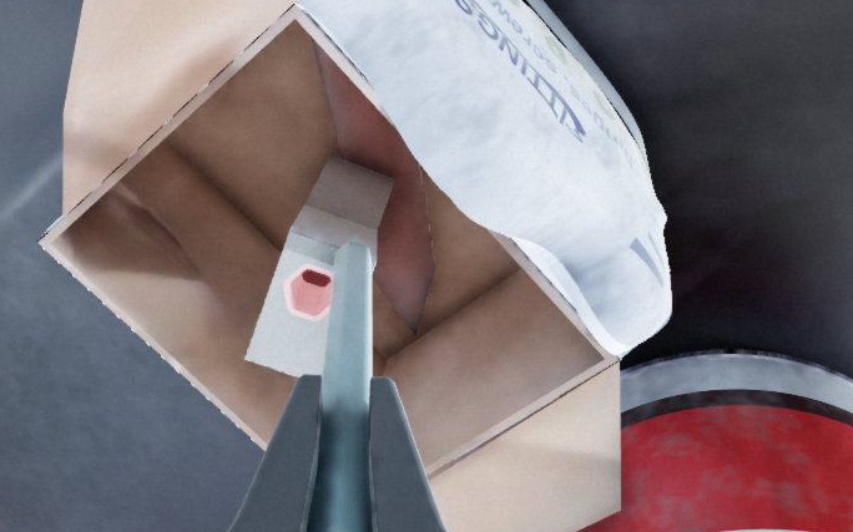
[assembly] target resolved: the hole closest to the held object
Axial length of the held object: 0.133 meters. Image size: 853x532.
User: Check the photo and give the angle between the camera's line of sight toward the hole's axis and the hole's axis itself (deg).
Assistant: 13.0°
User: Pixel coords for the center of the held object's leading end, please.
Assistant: (353, 258)
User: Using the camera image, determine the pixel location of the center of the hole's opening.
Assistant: (311, 292)
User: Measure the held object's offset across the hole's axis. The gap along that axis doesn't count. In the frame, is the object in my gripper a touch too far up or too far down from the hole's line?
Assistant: up
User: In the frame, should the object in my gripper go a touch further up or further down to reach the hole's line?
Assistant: down
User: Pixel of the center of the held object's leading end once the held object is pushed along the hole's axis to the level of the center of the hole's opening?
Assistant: (353, 256)
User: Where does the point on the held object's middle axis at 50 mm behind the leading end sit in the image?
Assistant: (349, 345)
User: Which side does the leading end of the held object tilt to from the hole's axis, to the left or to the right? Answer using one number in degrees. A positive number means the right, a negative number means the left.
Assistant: -0.4
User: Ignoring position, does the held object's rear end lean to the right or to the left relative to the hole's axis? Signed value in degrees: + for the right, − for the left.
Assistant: 0.4
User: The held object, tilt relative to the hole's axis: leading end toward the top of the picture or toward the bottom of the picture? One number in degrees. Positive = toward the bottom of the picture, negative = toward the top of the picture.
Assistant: -8.3
